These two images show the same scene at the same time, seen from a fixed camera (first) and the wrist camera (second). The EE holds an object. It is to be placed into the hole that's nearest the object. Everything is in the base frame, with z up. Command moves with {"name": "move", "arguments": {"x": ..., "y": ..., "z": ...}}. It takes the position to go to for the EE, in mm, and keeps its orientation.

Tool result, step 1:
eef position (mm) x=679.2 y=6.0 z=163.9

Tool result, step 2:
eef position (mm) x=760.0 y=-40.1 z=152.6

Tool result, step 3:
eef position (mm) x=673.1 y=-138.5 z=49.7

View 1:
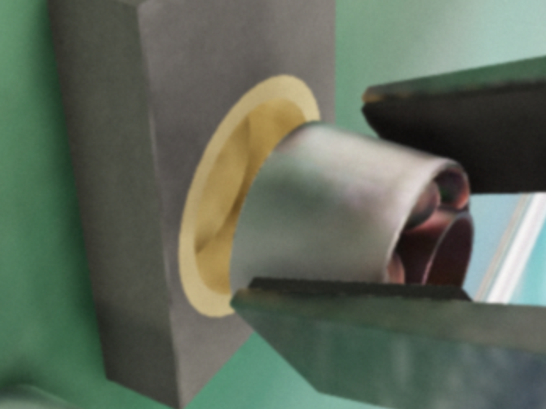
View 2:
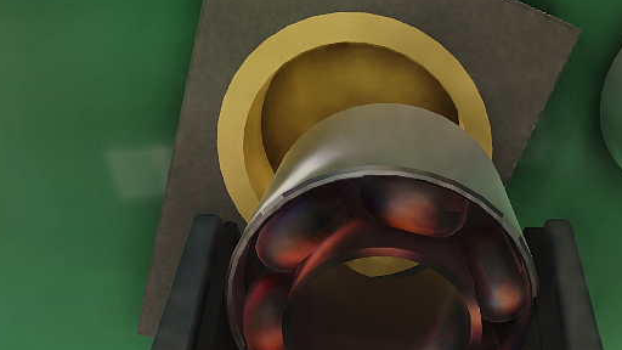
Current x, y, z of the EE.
x=673.1 y=-138.5 z=49.7
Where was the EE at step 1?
x=679.2 y=6.0 z=163.9
